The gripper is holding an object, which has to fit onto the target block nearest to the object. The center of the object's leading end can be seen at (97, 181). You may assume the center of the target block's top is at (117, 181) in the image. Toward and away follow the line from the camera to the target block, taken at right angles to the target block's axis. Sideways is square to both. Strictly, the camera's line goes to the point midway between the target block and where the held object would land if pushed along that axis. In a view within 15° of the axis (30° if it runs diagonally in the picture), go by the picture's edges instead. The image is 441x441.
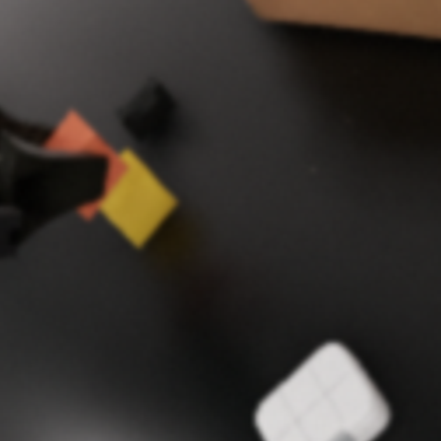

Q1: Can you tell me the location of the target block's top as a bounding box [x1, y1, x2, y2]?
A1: [87, 147, 149, 218]
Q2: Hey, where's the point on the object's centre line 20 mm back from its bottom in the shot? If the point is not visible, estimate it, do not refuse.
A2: (76, 161)
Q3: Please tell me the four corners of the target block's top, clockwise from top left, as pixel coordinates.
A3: (126, 147), (149, 169), (107, 218), (87, 193)
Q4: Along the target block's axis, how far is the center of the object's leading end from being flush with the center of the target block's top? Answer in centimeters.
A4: 1.74 cm
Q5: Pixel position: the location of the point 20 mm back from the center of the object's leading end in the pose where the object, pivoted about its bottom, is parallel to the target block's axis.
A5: (76, 158)
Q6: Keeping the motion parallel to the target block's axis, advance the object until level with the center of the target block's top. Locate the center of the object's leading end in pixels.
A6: (115, 200)
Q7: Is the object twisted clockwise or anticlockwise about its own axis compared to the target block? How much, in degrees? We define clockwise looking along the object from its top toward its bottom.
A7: 1 degree anticlockwise
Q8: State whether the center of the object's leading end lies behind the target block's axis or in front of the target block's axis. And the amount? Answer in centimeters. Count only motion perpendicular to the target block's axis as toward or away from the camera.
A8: Unclear from this view: probably between 2.30 cm in front and 0.60 cm in front. A closer look or another angle would help.
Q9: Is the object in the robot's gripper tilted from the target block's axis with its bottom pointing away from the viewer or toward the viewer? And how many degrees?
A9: 5 degrees away
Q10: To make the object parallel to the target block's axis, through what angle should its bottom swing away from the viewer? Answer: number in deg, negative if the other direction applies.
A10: -5
